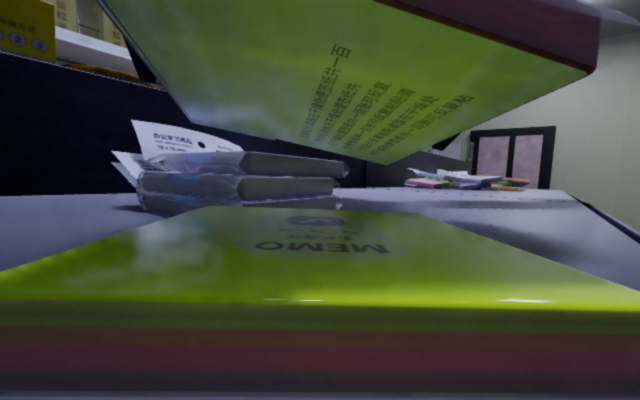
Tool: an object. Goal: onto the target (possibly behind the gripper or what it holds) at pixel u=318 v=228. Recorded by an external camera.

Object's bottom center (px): [305, 106]
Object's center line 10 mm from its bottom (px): [313, 70]
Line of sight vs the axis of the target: 79°
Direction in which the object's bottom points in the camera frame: [-0.19, 0.98, -0.10]
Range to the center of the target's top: 6.8 cm
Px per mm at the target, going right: 4.3
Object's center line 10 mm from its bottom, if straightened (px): [307, 66]
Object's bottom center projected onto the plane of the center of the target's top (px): [301, 221]

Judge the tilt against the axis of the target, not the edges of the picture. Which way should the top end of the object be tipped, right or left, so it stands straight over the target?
It should be tipped left.

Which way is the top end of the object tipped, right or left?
It's tipped right.

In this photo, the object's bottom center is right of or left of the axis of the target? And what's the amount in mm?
Left, 4.1 mm

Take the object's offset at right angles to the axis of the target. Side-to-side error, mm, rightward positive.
-4.1 mm

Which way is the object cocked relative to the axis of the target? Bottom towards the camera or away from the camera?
Towards

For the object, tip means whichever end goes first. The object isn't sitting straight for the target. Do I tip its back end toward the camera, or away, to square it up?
Toward

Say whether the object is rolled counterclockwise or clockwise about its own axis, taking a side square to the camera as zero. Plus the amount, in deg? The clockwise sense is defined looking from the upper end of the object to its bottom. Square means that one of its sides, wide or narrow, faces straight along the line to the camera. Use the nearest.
Counterclockwise, 3°

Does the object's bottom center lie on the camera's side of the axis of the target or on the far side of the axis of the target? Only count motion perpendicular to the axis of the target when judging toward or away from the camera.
Far side

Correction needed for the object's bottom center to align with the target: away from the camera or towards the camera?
Towards

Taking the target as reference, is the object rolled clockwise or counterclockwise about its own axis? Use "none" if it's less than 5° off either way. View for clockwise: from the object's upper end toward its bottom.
Counterclockwise

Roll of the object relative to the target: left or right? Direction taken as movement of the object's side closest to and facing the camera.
Right
